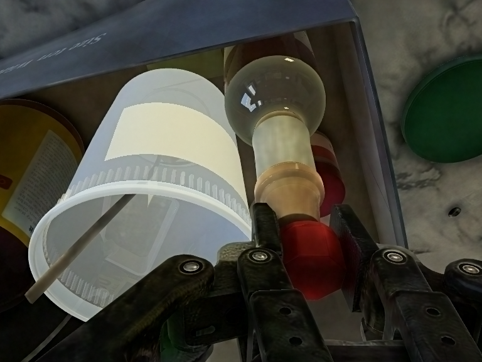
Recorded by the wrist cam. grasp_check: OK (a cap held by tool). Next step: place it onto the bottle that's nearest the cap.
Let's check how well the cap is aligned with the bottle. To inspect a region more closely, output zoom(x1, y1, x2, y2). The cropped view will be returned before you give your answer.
zoom(240, 170, 370, 300)
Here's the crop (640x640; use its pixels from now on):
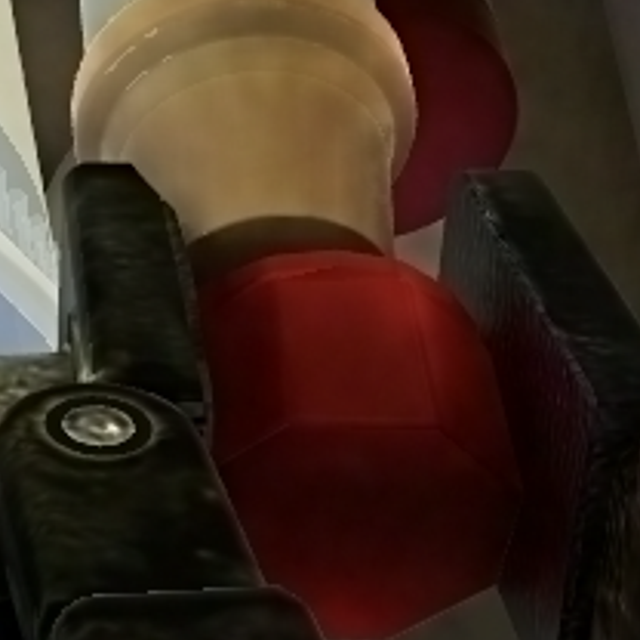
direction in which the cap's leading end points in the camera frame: [-0.02, -0.65, 0.76]
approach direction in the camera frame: [-0.03, -0.64, 0.77]
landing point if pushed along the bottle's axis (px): (309, 348)
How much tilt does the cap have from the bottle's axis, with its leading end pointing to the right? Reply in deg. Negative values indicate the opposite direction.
+1
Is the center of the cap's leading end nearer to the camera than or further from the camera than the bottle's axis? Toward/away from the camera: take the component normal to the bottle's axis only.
further
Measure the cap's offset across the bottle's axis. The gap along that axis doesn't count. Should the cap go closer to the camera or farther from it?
Closer
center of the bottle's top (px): (272, 306)
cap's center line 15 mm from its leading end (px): (340, 541)
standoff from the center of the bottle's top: 2 mm
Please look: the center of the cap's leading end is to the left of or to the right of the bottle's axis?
right
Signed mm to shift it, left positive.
2 mm
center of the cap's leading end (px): (312, 367)
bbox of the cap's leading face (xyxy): [145, 248, 478, 475]
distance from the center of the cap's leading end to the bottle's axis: 5 mm
